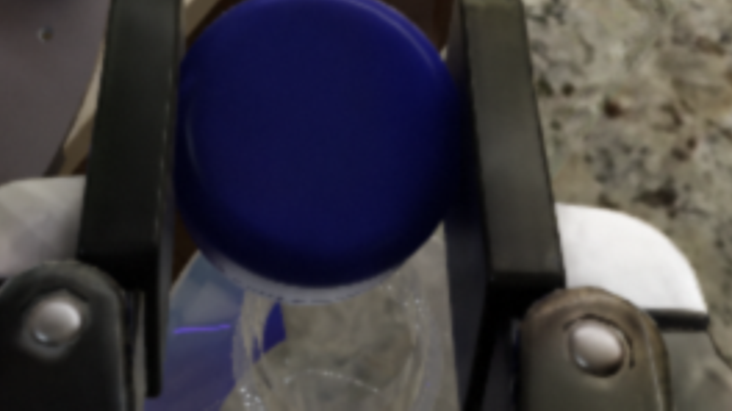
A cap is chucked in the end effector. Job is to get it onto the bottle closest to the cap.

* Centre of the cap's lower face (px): (304, 165)
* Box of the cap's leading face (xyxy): [171, 35, 437, 305]
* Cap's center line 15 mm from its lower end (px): (312, 137)
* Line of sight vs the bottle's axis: 14.0°
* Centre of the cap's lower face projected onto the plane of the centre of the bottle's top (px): (315, 268)
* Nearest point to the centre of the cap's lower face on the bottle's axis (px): (328, 222)

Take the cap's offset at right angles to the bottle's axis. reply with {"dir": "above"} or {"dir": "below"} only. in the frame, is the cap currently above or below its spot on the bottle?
{"dir": "above"}

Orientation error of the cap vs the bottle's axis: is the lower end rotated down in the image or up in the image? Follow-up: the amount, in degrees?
9.2° up

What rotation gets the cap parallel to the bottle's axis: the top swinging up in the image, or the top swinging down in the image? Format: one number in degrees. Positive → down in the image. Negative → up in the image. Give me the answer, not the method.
-9.2
